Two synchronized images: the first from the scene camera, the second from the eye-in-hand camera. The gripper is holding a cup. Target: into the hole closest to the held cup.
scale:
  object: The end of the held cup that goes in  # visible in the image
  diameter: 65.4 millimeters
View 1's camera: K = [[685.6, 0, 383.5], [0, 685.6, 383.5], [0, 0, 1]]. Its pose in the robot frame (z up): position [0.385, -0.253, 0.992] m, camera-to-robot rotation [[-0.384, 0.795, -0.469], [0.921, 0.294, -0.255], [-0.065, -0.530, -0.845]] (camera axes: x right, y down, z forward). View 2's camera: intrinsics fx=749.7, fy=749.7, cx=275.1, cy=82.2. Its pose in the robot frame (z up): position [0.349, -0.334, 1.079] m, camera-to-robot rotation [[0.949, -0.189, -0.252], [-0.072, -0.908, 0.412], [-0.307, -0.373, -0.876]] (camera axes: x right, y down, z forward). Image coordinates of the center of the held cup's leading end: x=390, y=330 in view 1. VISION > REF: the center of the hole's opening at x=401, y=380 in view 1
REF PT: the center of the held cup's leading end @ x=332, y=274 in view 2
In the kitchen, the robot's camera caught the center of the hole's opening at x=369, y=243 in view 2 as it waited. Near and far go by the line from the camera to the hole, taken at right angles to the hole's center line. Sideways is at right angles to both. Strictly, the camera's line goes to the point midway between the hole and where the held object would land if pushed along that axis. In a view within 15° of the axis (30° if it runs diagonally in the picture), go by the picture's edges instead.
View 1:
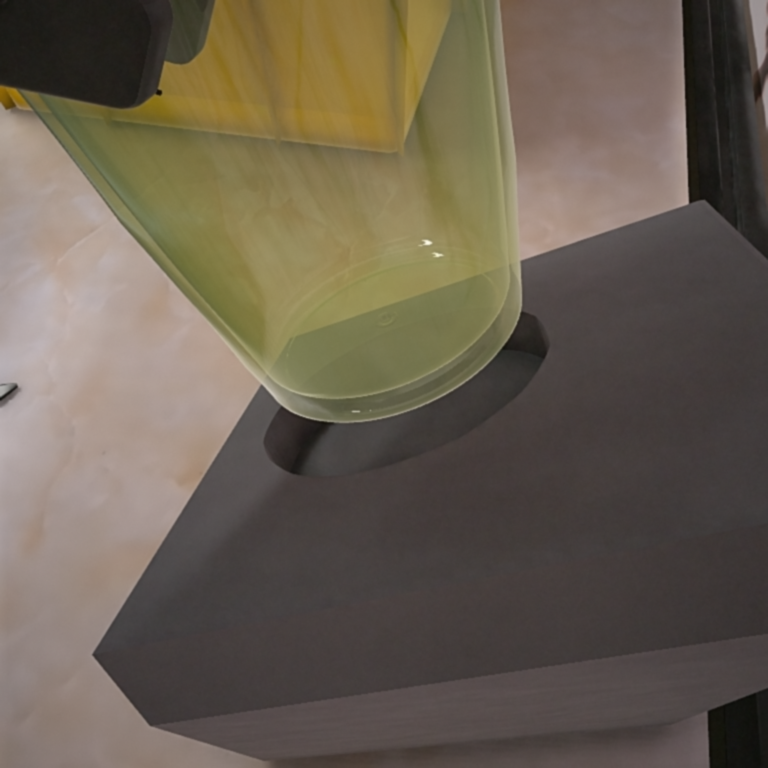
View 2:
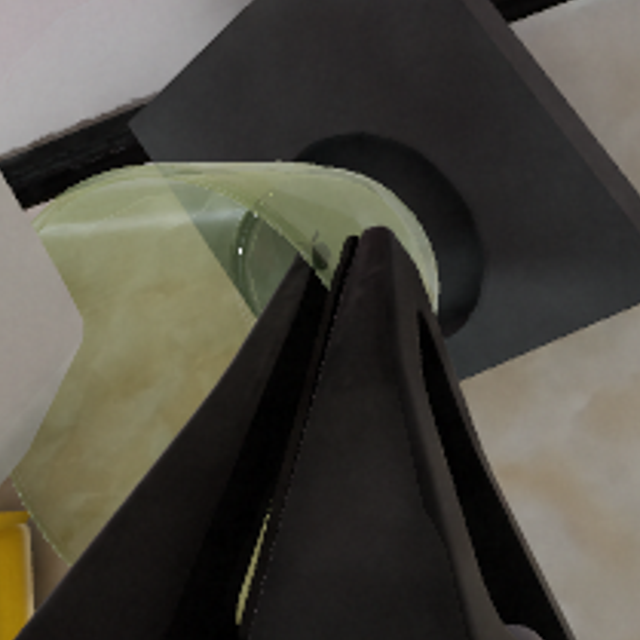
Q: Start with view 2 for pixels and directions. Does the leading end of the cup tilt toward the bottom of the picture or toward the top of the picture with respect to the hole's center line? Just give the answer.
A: Down

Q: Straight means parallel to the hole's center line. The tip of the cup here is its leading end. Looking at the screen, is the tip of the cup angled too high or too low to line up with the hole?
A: Too low

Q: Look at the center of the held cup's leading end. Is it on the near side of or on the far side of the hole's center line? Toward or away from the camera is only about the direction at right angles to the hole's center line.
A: Far side

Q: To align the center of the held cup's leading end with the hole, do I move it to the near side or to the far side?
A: Near side

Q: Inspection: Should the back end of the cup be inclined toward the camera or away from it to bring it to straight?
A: The back end should be inclined 13° away from the camera.

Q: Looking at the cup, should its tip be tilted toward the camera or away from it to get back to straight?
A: toward

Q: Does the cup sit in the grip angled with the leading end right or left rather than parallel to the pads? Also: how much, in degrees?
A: Right, 4 deg
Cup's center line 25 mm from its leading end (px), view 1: x=352, y=239
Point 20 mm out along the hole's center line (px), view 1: x=366, y=302
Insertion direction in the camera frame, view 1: [0.38, 0.83, 0.40]
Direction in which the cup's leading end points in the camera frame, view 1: [0.33, 0.73, 0.60]
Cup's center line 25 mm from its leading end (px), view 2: x=299, y=298
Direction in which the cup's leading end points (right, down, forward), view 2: [0.42, -0.02, 0.91]
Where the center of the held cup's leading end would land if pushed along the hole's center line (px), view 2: x=345, y=262
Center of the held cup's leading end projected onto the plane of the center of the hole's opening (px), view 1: x=402, y=360
